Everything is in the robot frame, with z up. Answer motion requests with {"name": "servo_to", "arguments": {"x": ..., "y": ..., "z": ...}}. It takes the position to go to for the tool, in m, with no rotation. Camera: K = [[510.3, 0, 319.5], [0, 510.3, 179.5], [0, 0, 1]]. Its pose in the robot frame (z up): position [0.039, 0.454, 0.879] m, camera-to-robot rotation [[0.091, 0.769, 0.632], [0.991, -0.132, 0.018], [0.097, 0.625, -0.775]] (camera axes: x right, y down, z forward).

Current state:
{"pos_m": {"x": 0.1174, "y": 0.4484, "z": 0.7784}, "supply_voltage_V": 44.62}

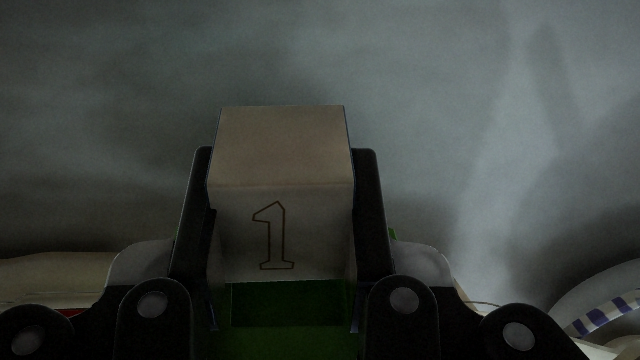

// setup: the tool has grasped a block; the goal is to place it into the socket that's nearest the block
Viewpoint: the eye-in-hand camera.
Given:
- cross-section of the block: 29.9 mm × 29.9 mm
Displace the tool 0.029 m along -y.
{"name": "servo_to", "arguments": {"x": 0.1174, "y": 0.4194, "z": 0.7784}}
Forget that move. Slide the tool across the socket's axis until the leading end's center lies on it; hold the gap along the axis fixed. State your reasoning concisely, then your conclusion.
Now at {"x": 0.1174, "y": 0.4484, "z": 0.7784}
Move by {"x": 0.0005, "y": 0.0021, "z": 0.0046}
x: 0.1174 + 0.0005 = 0.1179
y: 0.4484 + 0.0021 = 0.4505
z: 0.7784 + 0.0046 = 0.7830
=> {"name": "servo_to", "arguments": {"x": 0.1179, "y": 0.4505, "z": 0.7830}}
